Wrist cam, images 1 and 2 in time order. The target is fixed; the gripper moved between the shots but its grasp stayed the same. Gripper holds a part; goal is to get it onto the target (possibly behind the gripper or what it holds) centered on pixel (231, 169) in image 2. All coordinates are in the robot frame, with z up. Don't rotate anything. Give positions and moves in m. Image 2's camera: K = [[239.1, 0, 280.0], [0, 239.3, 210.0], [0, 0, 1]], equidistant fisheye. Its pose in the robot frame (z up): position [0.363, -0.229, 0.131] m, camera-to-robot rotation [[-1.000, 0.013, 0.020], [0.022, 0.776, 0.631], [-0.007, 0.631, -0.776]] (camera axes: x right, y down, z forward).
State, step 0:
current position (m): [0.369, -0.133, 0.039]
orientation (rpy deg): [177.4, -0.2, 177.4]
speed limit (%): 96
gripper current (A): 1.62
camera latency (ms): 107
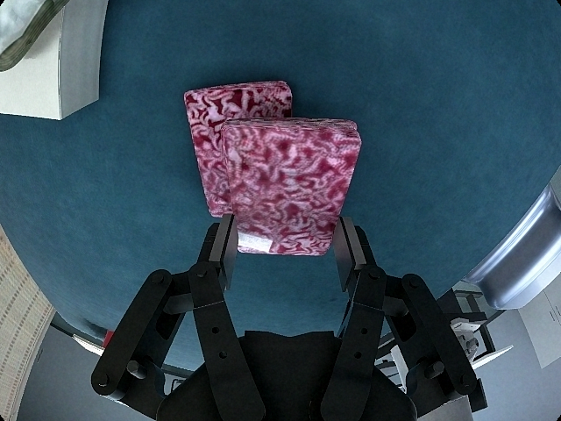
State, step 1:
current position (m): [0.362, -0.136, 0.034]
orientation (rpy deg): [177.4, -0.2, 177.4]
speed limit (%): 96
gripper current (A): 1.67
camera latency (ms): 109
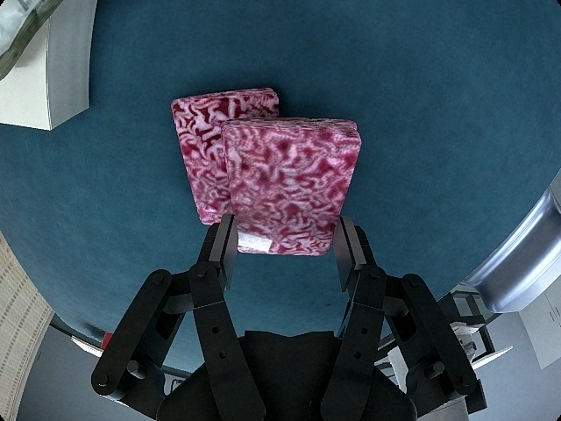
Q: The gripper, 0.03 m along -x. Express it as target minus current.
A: [-0.030, 0.000, 0.000]
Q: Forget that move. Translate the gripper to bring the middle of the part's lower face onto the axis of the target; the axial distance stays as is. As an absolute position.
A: [0.395, -0.142, 0.034]
